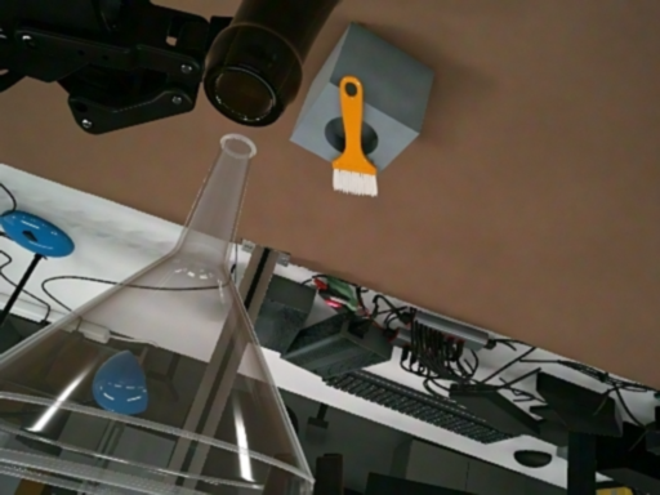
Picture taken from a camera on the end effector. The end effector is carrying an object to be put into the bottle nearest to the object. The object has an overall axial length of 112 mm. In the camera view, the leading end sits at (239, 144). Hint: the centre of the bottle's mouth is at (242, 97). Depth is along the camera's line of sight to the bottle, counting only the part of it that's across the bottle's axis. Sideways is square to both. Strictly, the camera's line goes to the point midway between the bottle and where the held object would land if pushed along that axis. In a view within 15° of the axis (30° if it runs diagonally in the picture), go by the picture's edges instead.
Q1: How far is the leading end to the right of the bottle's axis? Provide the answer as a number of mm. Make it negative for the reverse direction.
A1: 5.6
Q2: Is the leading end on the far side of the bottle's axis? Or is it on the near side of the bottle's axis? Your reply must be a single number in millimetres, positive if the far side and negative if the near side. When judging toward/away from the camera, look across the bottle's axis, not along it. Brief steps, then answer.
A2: Leading end at (239, 144), bottle at (242, 97)
Gap along the axis ≈ 12.2 mm
Pushed straight in, it lands at (250, 119)
Its miss has a component of 15.9 px to the far side
Scale that way ≈ 1.9 px/mm
Offset = 15.9 / 1.9 = 8.4 mm
Answer: 8.4
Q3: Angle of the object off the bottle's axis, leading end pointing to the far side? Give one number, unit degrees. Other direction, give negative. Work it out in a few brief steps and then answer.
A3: If it were straight, the object would be seen about 53° from end-on
It's seen about 54° from end-on
Its rear end leans 54 - 53 = 1° to the far side, so its leading end points to the near side
Answer: -1
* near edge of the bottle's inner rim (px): (251, 78)
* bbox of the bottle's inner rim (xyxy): [214, 73, 271, 119]
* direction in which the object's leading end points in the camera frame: [0.19, -0.86, 0.48]
